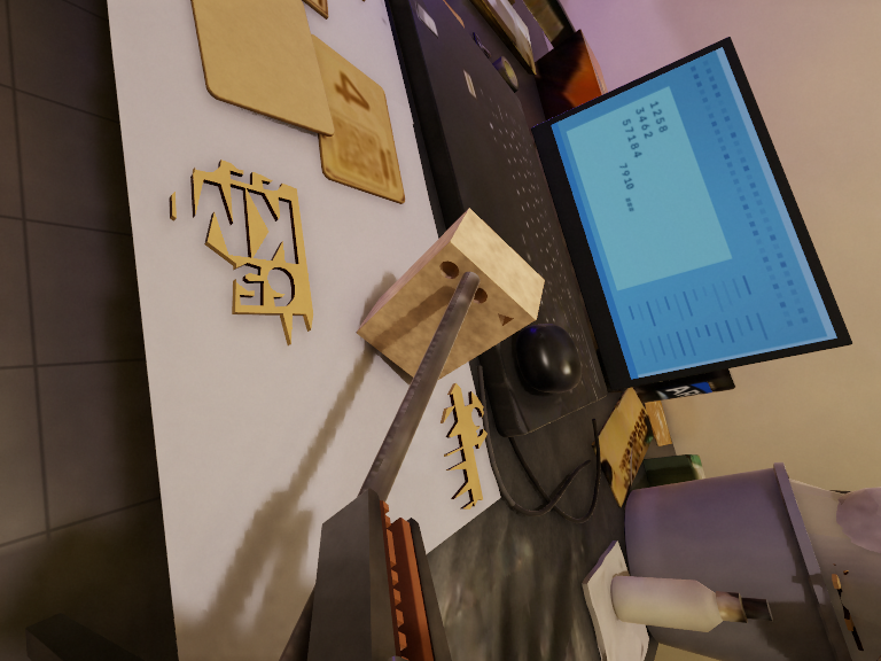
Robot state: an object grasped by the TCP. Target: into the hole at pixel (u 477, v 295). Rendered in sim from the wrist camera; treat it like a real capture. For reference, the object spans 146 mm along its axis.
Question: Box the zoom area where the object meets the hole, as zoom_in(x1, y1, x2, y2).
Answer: zoom_in(410, 210, 530, 330)
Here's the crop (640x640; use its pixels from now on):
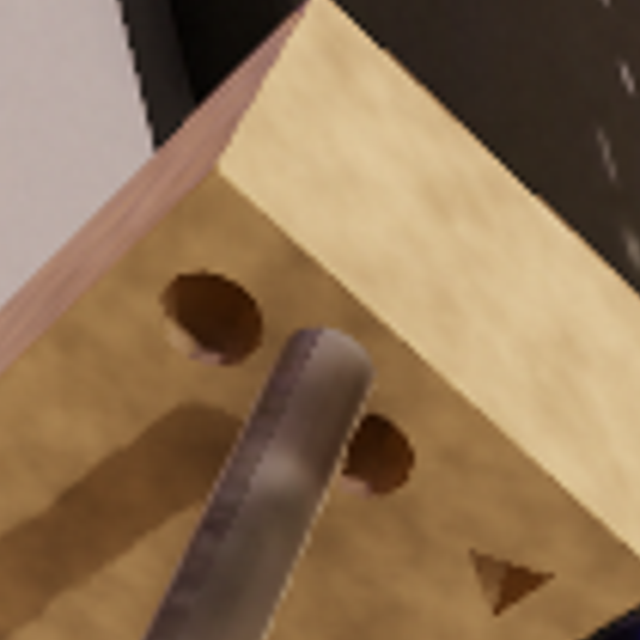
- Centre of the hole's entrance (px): (361, 453)
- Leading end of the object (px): (327, 366)
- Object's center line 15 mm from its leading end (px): (268, 497)
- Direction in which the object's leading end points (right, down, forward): [0.34, -0.73, 0.60]
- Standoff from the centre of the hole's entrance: 4 mm
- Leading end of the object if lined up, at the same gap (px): (349, 483)
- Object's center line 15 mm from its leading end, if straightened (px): (277, 478)
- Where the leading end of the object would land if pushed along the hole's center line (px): (340, 336)

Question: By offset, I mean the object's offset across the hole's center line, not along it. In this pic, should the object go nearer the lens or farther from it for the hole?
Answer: Farther

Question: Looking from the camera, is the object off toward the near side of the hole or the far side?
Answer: Near side

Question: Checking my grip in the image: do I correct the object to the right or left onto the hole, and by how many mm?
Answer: Right, 5 mm

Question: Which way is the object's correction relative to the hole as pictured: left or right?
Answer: Right

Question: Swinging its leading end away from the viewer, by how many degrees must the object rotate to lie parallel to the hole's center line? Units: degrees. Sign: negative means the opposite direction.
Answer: 8

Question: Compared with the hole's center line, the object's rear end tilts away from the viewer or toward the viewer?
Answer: Away

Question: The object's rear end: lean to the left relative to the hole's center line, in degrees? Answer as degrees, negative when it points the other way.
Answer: 1
